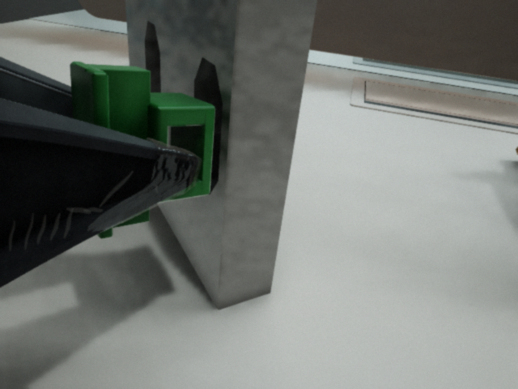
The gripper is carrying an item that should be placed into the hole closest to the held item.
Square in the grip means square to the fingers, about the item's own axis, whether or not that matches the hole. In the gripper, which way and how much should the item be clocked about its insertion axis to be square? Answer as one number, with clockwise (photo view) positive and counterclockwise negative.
7.6°

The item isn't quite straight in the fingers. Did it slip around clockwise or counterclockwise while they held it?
It slipped around counterclockwise, 7.6 degrees.

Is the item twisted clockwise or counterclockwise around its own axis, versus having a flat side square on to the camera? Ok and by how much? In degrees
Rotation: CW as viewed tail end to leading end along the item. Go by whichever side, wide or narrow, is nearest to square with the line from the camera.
Clockwise, 16.9 degrees

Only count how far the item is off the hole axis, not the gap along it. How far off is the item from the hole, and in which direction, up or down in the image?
4 mm down

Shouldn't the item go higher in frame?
Yes

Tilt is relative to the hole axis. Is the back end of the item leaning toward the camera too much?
Yes

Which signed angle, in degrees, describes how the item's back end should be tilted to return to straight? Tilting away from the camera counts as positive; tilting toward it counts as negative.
+8.3°

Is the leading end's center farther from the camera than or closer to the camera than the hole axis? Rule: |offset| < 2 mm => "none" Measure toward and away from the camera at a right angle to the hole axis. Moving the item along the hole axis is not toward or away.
Closer

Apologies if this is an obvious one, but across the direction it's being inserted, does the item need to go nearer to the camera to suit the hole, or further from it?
further

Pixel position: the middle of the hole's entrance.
x=206, y=130

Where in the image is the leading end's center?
x=197, y=143

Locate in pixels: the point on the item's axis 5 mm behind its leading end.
x=182, y=144

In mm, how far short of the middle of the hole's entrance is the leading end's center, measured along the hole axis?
6 mm

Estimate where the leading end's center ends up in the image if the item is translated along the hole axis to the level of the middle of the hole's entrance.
x=215, y=140

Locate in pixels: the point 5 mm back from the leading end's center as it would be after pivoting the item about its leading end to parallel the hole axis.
x=181, y=144
